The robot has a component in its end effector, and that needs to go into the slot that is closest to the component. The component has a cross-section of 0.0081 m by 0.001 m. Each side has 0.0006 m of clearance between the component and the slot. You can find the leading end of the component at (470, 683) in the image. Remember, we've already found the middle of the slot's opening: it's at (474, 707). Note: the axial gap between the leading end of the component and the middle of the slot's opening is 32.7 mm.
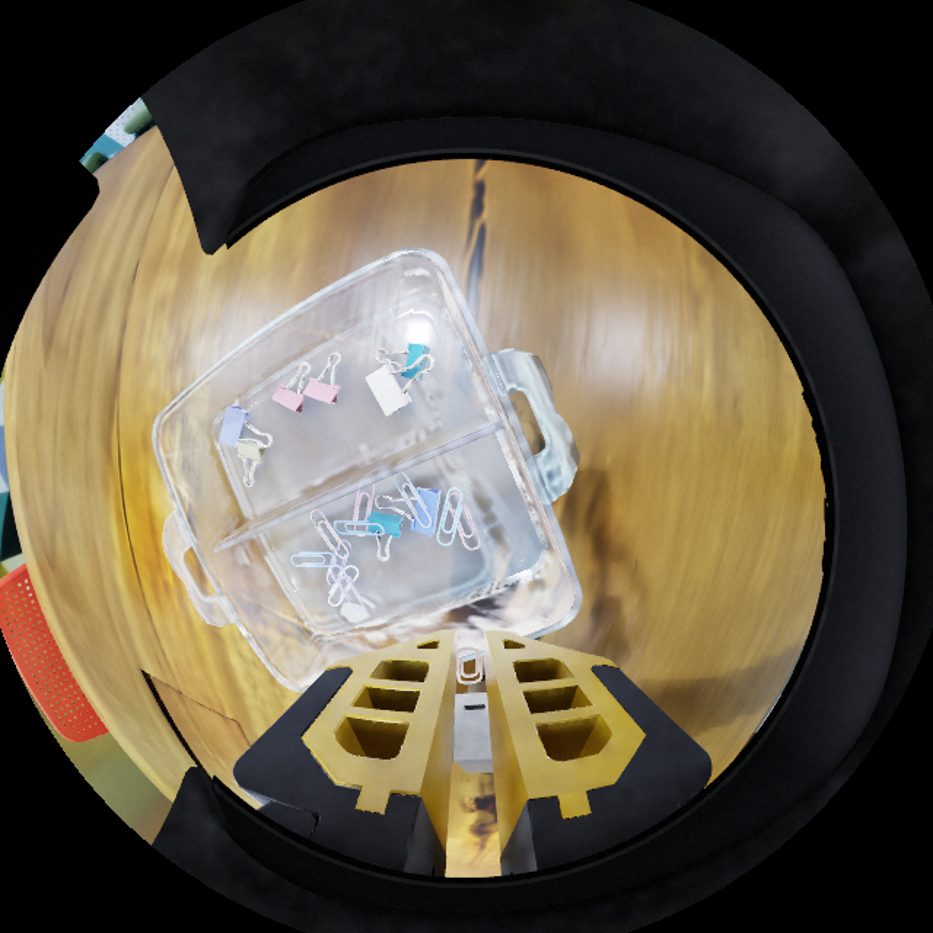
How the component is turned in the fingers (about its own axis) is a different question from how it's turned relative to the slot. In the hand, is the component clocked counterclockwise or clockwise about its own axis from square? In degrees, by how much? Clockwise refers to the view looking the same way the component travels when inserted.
6 degrees counterclockwise
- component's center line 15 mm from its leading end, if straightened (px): (463, 664)
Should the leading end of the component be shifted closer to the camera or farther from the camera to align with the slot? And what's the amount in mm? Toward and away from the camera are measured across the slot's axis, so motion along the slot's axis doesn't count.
3.3 mm farther
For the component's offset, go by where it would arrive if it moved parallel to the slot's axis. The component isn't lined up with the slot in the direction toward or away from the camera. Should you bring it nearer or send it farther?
Farther
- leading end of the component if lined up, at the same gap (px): (462, 677)
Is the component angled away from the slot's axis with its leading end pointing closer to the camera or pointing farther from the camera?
farther
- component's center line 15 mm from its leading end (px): (469, 666)
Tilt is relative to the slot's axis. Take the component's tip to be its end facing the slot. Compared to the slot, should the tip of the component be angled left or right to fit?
Right.
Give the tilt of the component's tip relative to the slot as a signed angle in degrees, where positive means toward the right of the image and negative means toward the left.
-6°
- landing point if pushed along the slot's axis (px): (481, 712)
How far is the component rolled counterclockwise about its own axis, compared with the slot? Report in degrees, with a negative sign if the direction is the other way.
6
